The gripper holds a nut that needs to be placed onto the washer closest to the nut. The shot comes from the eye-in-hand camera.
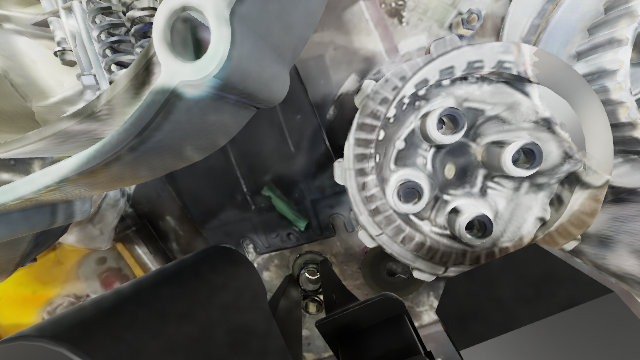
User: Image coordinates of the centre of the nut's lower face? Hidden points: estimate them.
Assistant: (314, 275)
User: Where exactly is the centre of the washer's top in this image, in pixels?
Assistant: (312, 271)
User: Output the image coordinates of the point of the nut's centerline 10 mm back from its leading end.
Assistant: (311, 280)
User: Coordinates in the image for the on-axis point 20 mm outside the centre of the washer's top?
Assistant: (307, 289)
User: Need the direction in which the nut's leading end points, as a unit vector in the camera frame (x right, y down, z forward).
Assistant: [0.16, 0.09, 0.98]
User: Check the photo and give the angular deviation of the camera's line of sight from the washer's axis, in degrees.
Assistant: 33 degrees
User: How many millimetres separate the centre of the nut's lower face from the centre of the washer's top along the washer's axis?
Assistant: 6.3 mm
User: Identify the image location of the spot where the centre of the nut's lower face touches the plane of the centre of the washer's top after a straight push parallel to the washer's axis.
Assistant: (315, 270)
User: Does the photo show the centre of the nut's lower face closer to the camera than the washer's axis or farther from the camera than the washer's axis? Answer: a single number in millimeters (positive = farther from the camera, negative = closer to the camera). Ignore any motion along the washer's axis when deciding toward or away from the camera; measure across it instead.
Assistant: -1.3
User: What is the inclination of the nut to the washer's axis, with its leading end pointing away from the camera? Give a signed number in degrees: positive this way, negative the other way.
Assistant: 15
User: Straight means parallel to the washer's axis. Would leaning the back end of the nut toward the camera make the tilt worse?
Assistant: Yes
